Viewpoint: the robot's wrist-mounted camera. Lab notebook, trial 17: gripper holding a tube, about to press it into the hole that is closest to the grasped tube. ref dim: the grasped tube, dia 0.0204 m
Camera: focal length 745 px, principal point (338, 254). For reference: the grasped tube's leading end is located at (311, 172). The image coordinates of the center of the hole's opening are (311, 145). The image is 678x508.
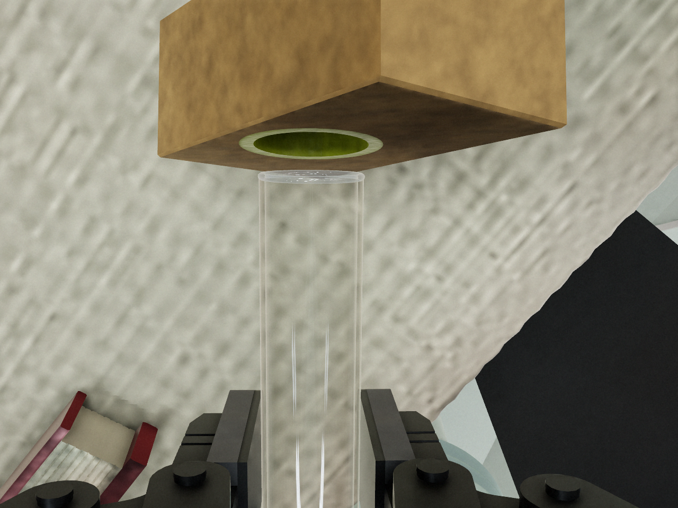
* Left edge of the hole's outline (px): (253, 144)
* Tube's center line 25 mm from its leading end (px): (311, 300)
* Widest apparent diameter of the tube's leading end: 107 px
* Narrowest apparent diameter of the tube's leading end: 7 px
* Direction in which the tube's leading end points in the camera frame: [0.01, -0.99, -0.17]
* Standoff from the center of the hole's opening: 4.4 mm
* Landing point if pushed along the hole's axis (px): (311, 150)

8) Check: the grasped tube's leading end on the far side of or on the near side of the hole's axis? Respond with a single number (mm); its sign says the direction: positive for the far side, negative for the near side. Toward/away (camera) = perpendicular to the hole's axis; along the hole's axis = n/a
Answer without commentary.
4.3

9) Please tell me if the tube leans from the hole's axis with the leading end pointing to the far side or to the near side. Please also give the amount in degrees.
14° to the near side

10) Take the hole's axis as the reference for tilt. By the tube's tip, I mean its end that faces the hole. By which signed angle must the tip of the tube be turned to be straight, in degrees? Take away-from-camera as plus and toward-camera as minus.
+14°

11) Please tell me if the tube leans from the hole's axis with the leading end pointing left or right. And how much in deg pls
0°
